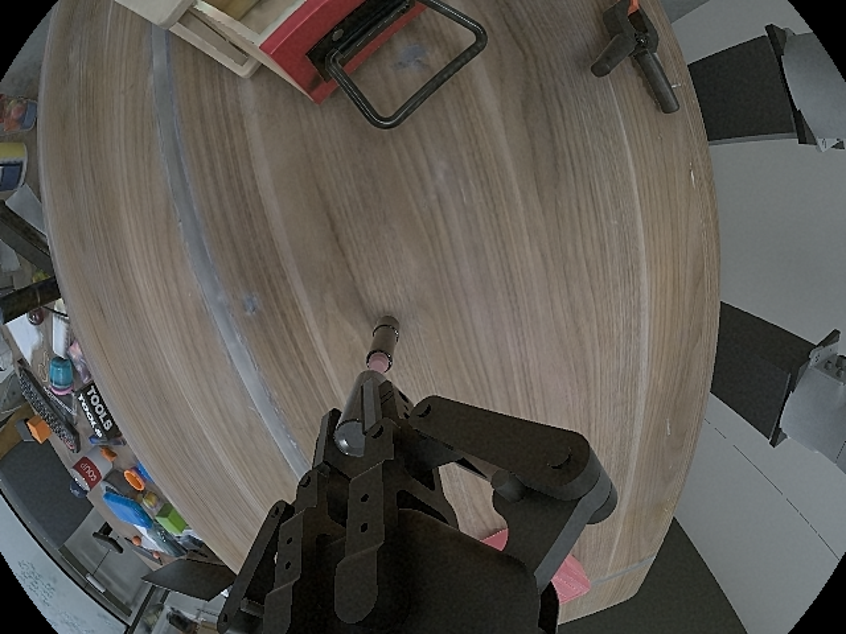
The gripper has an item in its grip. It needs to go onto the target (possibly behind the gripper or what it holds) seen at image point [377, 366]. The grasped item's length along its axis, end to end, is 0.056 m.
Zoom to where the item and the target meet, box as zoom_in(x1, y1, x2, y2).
zoom_in(320, 280, 460, 420)
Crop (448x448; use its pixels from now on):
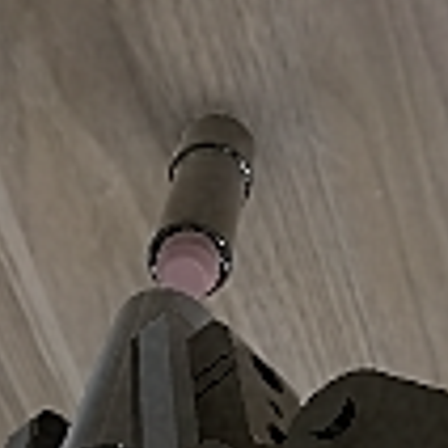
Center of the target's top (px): (184, 277)
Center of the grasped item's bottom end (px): (164, 338)
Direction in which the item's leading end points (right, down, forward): [-0.04, -0.19, 0.98]
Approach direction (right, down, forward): [-0.01, -0.31, 0.95]
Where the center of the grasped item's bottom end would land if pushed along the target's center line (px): (174, 303)
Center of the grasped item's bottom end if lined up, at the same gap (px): (176, 312)
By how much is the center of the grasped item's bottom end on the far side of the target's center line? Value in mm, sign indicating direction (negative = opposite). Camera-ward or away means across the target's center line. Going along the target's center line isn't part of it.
5.7
